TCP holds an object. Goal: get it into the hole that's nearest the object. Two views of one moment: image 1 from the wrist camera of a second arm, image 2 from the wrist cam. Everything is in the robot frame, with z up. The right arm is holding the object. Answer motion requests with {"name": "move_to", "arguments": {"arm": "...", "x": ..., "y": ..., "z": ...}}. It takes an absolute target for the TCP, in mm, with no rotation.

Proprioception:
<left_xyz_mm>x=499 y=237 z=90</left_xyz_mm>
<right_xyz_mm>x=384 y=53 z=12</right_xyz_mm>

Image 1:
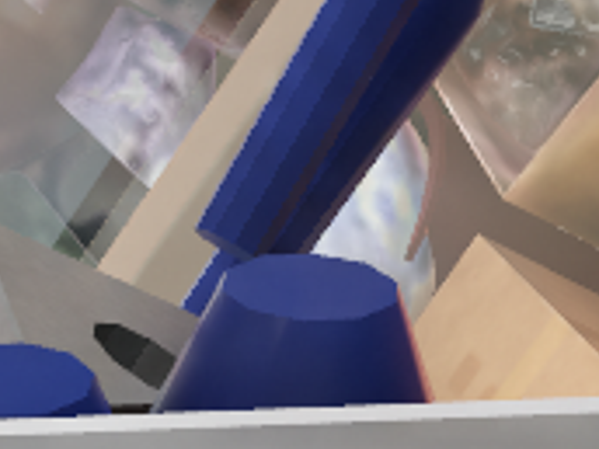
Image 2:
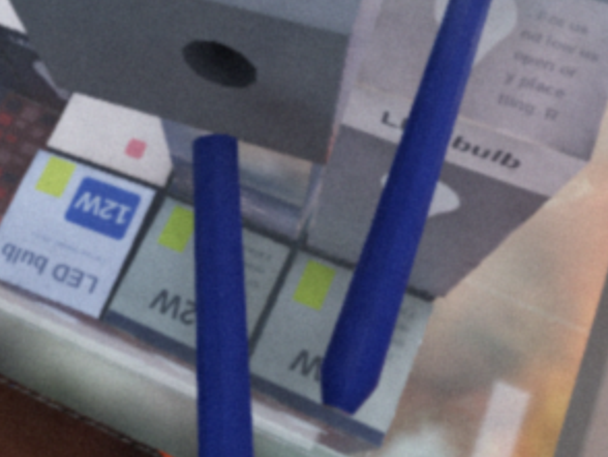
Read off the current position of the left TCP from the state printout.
x=499 y=237 z=90
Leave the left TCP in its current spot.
{"name": "move_to", "arguments": {"arm": "left", "x": 499, "y": 237, "z": 90}}
